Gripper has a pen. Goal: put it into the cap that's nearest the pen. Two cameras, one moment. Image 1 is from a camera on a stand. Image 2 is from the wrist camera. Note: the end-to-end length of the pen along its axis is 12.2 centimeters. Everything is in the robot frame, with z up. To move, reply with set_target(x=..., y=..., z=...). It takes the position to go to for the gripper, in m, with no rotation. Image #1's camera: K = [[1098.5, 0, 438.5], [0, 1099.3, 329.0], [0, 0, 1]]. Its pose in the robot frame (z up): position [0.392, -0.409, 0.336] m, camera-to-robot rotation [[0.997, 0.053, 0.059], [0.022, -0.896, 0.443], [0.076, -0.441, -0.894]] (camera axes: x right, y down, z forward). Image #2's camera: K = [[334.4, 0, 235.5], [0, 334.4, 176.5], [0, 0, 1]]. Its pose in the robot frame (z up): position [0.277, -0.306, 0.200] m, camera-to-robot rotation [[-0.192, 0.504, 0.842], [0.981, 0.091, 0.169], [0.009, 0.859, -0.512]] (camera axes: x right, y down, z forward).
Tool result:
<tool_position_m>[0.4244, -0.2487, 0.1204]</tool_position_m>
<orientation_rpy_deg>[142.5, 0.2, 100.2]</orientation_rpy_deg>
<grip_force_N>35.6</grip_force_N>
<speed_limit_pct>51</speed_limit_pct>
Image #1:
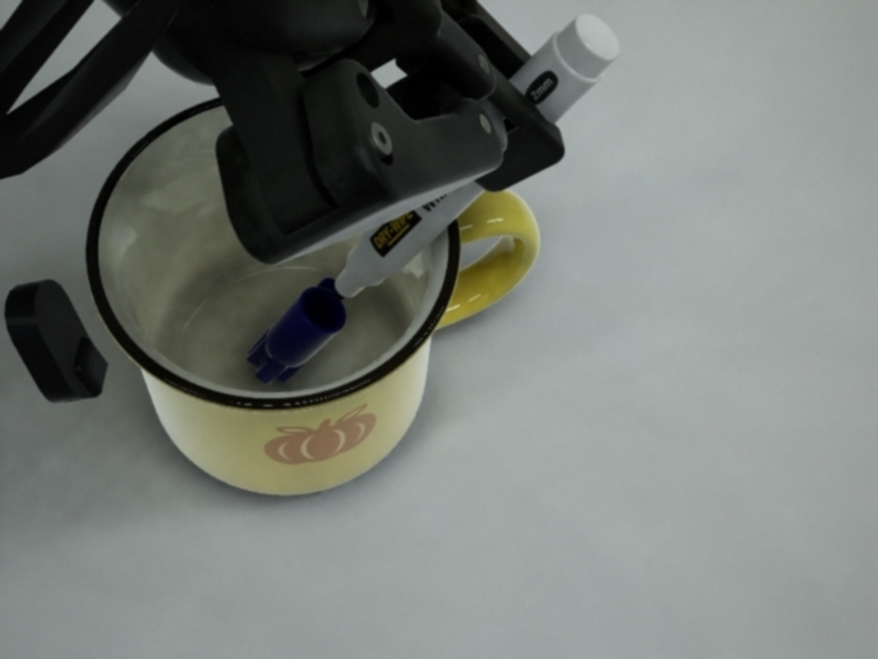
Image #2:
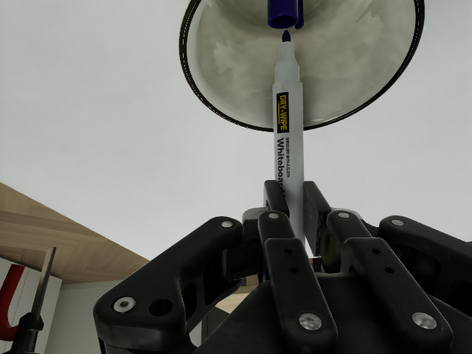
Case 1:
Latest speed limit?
51%
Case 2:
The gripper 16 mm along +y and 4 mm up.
set_target(x=0.4244, y=-0.2327, z=0.1244)
